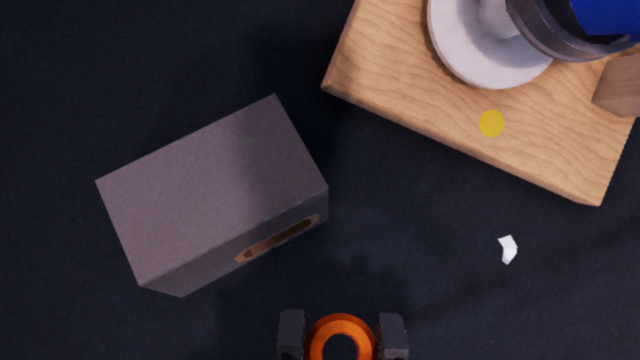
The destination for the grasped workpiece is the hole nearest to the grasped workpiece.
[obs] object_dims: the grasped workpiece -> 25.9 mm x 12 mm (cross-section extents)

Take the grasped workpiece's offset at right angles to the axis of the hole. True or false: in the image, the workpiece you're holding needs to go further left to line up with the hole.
True
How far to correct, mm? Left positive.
0.9 mm
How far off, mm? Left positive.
-0.9 mm
